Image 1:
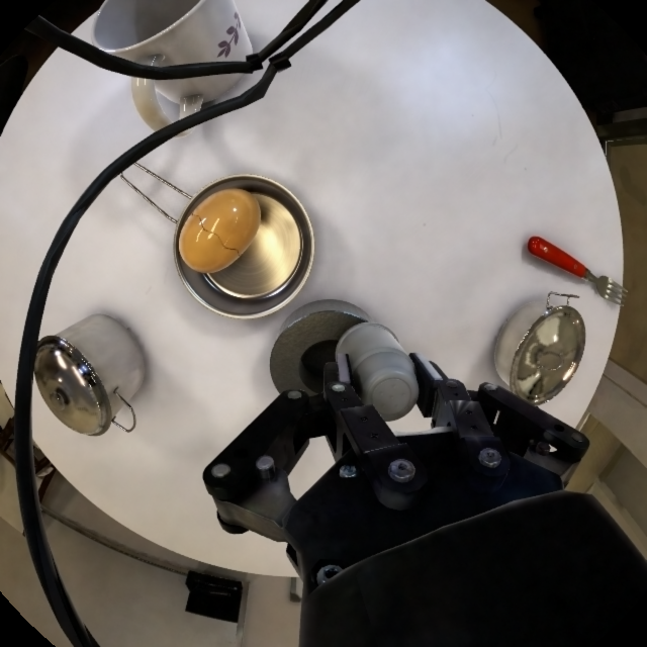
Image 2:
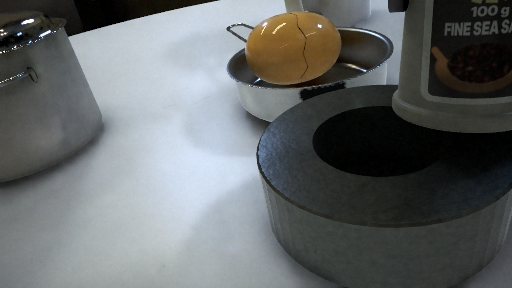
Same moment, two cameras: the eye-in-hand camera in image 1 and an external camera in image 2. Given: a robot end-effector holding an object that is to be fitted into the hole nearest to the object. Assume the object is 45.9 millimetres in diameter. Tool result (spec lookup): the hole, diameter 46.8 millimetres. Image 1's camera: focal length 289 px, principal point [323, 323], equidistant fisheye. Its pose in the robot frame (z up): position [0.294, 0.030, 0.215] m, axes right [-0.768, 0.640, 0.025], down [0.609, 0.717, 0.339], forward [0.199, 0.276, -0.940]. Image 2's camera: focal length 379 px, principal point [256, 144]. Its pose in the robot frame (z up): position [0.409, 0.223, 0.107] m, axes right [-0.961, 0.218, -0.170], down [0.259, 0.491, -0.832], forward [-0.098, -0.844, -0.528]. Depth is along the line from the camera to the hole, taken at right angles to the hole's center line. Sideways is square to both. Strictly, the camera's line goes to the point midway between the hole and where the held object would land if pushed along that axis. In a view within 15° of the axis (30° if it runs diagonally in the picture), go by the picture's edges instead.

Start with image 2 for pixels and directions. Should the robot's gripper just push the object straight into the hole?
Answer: No. Tilt the object's rear end 9 deg towards the camera, pivoting on its leading end. Move the object 27.1 mm left and 11.8 mm towards the camera. Then slide it straight in.
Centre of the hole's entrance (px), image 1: [330, 369]
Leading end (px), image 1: [368, 354]
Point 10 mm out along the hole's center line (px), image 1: [331, 376]
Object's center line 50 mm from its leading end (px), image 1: [382, 380]
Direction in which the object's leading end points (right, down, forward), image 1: [-0.01, -0.18, 0.98]
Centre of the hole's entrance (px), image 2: [376, 136]
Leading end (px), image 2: [461, 109]
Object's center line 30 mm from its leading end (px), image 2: [471, 20]
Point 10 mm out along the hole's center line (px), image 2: [376, 112]
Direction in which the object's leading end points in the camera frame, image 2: [0.11, 0.91, 0.40]
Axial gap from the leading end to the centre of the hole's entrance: 5.6 mm
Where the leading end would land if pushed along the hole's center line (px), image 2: [459, 122]
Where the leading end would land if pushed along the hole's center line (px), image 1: [366, 350]
